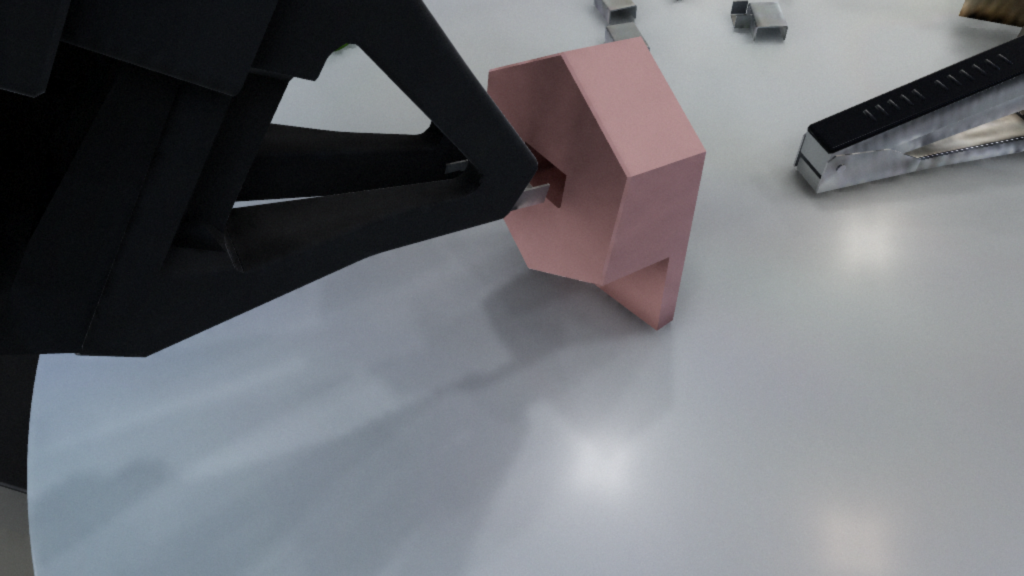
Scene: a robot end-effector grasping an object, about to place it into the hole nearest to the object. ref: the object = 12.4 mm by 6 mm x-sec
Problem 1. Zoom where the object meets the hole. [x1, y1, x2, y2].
[470, 90, 590, 210]
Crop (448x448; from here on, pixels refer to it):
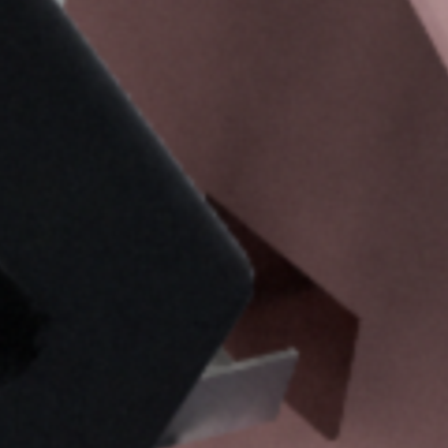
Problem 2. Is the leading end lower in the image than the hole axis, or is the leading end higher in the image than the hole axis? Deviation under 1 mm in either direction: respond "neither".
neither
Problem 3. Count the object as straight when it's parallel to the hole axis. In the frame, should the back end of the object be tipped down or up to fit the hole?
down
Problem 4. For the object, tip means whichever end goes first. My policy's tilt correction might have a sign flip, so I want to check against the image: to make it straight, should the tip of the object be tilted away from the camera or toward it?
The tip should be tilted away from the camera.
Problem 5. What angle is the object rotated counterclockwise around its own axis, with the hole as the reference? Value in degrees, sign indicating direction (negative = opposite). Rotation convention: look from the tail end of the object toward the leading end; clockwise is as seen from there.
-11.3
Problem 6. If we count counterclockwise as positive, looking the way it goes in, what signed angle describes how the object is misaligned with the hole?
-11.3°
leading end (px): (234, 320)
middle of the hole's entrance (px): (270, 318)
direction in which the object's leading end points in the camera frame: [0.85, -0.27, 0.45]
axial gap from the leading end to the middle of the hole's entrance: 0.24 cm
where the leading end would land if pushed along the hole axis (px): (265, 310)
